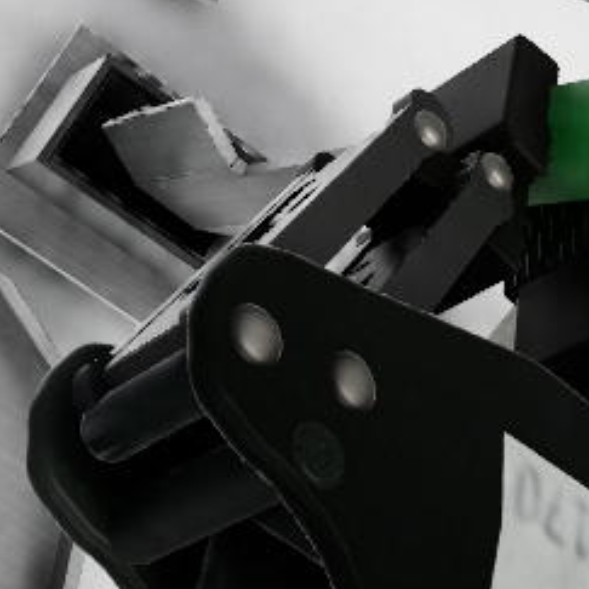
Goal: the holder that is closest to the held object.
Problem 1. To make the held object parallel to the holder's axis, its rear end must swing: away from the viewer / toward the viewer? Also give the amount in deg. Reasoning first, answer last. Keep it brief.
Leading end at (183, 177)
50 mm back along its center line: (319, 153)
If it were straight, that would be at (269, 160)
The difference has a component of 52.3 px away from the viewer
At about 5.87 px/mm, that's 52.3 / 5.87 = 8.9 mm
Its rear end leans asin(8.9 / 50) = 10° that way, so its leading end points toward the viewer
Final answer: toward, 10 degrees
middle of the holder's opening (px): (178, 179)
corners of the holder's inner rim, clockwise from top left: (113, 68), (296, 200), (241, 287), (51, 156)
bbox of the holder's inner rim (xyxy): [51, 68, 296, 287]
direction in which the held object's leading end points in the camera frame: [-0.53, 0.10, 0.84]
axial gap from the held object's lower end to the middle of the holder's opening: 2.8 mm
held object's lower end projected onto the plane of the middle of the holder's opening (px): (179, 178)
